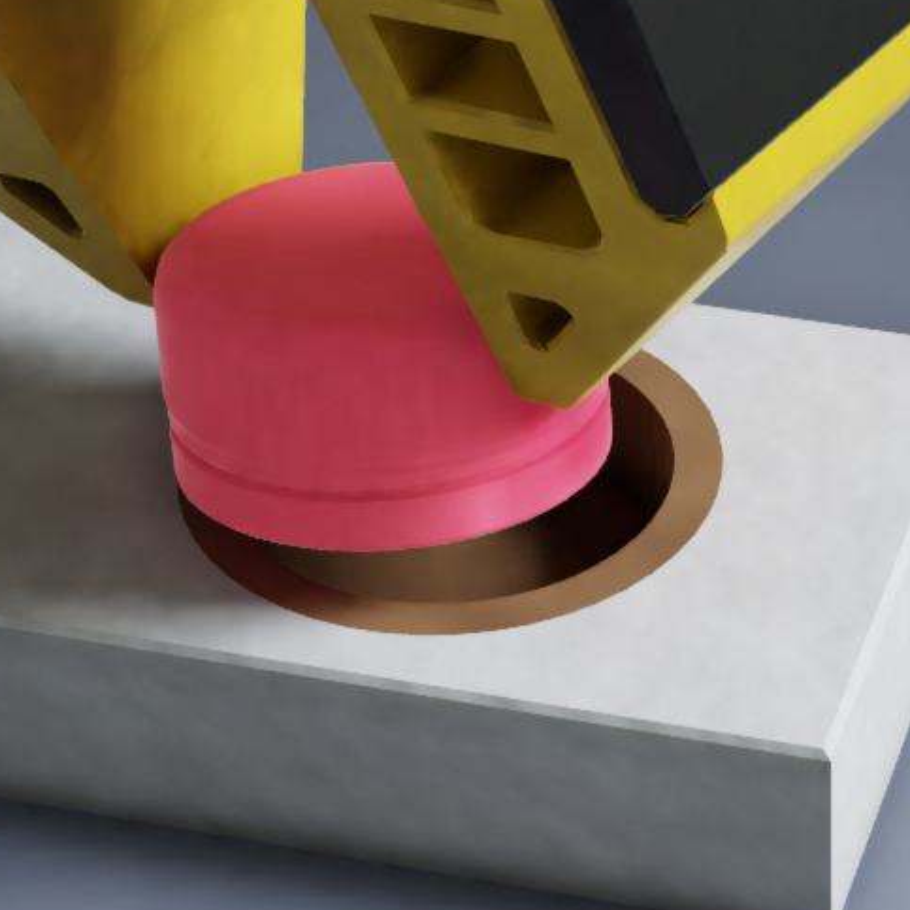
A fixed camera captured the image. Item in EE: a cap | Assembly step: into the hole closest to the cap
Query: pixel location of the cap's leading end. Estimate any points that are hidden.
(394, 451)
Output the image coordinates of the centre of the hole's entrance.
(451, 464)
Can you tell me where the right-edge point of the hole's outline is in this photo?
(674, 448)
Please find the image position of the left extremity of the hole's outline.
(226, 480)
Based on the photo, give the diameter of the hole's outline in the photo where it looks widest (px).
449
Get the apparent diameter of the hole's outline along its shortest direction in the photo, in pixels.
266
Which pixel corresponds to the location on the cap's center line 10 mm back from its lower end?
(382, 325)
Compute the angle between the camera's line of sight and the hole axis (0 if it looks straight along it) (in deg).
53
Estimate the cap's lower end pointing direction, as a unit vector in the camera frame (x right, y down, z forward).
[0.03, 0.88, 0.48]
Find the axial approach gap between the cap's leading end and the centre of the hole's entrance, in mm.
2.8
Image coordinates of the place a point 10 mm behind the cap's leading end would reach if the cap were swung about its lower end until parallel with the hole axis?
(385, 337)
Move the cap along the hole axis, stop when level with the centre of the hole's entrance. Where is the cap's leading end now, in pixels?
(397, 483)
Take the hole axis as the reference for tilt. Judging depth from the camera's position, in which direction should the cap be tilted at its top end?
Toward the camera's position
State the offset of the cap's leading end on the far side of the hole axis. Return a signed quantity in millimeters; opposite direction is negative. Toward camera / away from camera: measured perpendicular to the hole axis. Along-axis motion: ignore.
-1.8
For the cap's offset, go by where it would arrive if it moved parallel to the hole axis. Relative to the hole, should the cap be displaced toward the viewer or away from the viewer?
Away from the viewer
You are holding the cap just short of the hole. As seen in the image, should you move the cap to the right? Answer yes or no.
Yes
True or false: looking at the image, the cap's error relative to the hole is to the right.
False
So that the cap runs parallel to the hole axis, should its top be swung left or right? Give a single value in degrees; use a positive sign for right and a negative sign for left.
1
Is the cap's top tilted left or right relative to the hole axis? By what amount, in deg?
1° left
